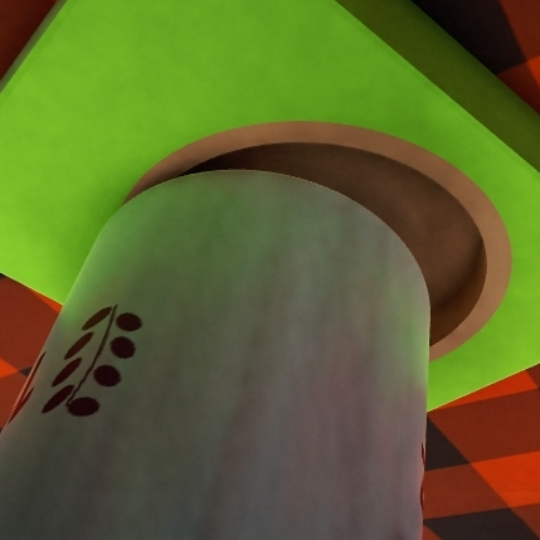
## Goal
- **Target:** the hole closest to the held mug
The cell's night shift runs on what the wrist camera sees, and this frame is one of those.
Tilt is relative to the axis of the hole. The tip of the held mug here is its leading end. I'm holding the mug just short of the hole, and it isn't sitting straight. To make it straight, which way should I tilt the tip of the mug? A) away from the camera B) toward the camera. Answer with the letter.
B
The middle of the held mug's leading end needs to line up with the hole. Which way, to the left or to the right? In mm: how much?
11.2 mm right
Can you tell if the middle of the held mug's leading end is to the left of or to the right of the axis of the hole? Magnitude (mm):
11.2 mm left
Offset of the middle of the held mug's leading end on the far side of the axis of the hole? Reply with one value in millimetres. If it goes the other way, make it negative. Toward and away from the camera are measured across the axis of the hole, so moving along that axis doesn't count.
4.3
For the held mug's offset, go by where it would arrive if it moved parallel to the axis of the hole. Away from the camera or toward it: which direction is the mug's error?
Away from the camera.
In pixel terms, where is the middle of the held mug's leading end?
(257, 299)
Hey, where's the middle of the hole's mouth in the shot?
(306, 275)
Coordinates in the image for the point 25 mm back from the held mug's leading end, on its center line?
(237, 381)
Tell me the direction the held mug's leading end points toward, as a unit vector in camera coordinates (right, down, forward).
[0.16, -0.66, 0.73]
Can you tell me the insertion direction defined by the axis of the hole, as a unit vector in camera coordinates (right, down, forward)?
[0.11, -0.73, 0.67]
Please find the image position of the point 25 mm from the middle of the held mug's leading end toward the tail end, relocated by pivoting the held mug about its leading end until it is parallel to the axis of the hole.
(243, 388)
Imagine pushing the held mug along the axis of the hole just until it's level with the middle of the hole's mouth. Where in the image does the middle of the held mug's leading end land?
(260, 280)
